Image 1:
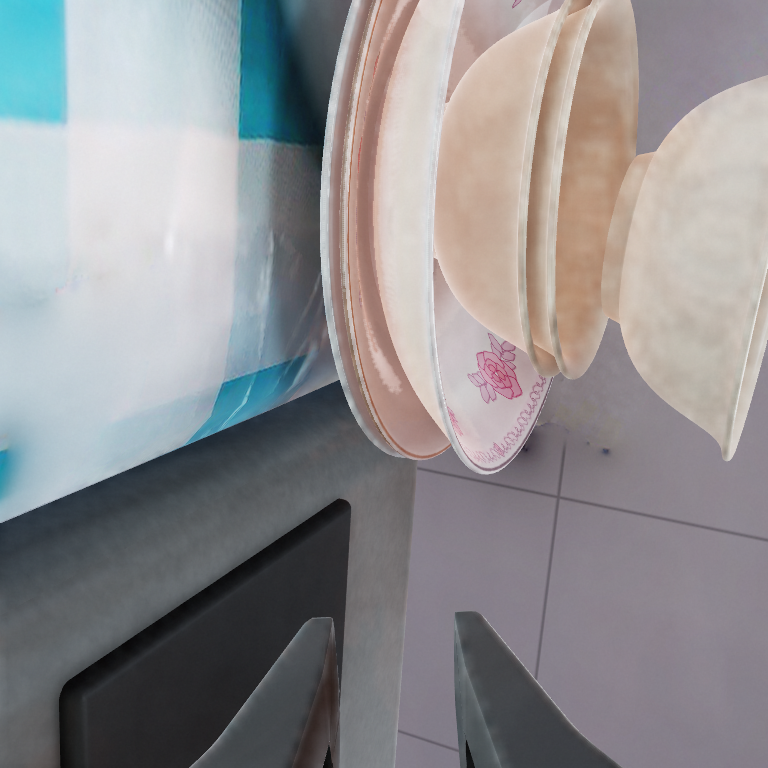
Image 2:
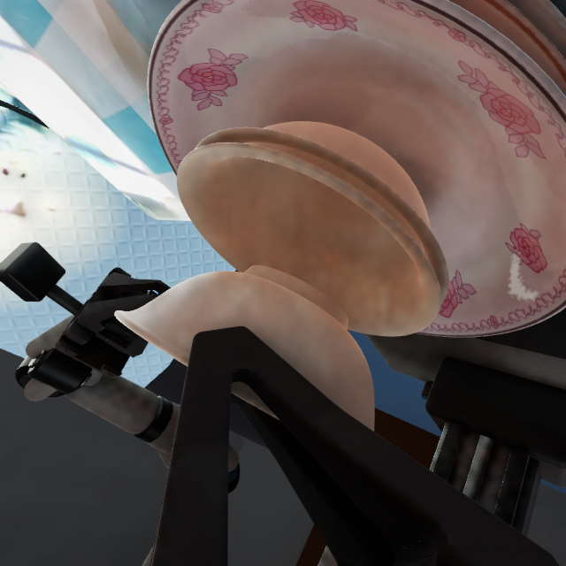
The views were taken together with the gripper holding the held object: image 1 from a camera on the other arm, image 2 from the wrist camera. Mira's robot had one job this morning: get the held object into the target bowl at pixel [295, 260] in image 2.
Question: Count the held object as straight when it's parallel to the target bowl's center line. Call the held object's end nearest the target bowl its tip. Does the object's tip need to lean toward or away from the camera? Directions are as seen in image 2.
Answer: It needs to lean away from the camera.
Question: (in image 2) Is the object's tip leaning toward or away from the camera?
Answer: It's leaning toward the camera.
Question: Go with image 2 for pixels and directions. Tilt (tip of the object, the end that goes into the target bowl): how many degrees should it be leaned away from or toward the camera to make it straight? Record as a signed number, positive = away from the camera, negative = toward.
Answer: 4°
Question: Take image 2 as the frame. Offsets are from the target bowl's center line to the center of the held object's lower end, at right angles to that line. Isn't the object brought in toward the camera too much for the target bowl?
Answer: No
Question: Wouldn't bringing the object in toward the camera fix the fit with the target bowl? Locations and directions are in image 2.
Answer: Yes
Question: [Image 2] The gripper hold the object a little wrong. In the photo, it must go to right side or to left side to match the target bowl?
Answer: Left side
